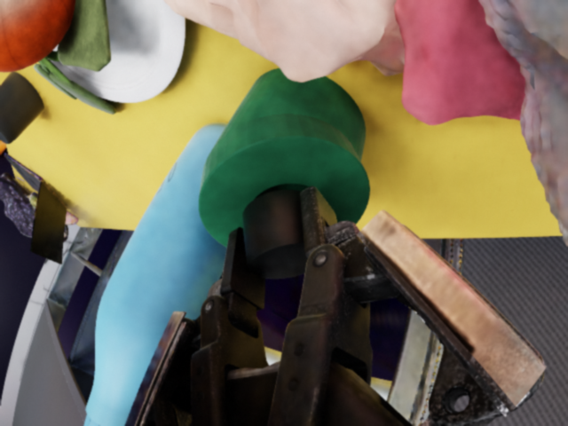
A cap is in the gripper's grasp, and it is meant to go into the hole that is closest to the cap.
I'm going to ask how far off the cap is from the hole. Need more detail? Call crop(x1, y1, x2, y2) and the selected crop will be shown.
crop(200, 100, 390, 290)
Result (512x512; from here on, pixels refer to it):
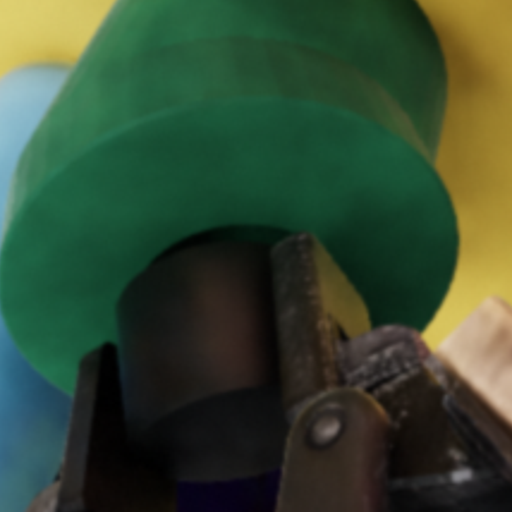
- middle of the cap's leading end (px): [215, 306]
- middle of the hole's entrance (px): [234, 299]
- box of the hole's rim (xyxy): [133, 224, 332, 361]
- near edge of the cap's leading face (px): [204, 243]
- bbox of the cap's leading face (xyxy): [114, 239, 313, 360]
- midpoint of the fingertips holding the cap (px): [215, 324]
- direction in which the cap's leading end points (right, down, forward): [-0.19, -0.81, 0.56]
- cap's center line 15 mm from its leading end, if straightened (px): [225, 371]
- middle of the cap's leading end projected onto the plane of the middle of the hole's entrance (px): [213, 291]
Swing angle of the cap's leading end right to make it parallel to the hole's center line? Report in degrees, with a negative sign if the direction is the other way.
3
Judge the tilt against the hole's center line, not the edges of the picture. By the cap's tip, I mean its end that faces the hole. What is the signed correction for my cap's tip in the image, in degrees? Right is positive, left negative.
3°
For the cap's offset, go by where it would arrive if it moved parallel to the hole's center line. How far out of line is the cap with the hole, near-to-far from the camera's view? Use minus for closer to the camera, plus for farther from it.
-3.1 mm
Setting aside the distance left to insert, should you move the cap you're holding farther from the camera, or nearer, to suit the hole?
Farther
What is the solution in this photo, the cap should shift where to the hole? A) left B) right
B
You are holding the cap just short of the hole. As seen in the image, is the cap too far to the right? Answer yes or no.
No
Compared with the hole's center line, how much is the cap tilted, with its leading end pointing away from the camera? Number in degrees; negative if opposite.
-8
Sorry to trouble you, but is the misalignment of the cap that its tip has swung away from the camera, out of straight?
No
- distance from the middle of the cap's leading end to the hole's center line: 0.0049 m
